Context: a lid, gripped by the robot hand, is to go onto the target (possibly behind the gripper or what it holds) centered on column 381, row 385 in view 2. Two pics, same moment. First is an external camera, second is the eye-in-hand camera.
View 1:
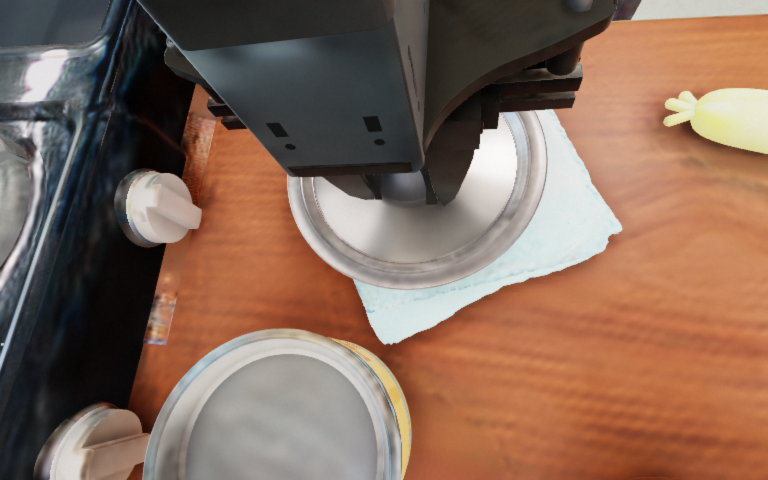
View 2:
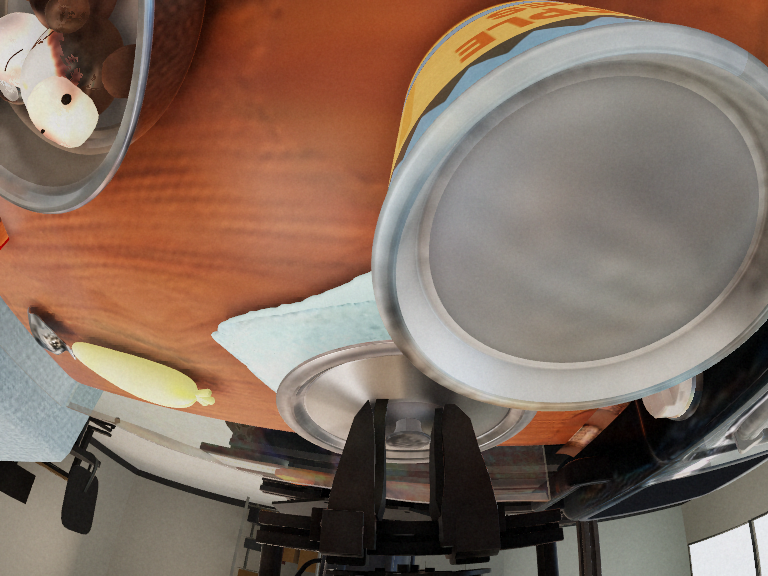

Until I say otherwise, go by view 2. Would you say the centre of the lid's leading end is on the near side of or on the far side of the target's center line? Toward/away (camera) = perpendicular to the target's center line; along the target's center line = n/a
near side
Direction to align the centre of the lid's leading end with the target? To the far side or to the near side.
far side
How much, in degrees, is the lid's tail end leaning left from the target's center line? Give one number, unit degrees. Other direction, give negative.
-3
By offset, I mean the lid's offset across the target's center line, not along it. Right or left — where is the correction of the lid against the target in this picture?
Left
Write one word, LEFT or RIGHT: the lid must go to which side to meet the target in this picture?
LEFT
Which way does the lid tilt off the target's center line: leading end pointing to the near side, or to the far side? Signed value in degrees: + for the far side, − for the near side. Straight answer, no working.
1
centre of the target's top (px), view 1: (440, 174)
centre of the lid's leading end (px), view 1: (410, 164)
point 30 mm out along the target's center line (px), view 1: (439, 135)
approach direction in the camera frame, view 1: [0.14, 0.29, 0.95]
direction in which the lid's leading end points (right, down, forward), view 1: [0.20, 0.28, 0.94]
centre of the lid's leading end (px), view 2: (408, 412)
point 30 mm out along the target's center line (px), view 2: (374, 453)
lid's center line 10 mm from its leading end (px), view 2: (408, 436)
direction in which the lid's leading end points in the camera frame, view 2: [0.03, -0.70, 0.72]
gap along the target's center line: 13 mm
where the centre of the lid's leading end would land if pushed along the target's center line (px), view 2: (410, 384)
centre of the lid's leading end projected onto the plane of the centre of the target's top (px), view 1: (412, 178)
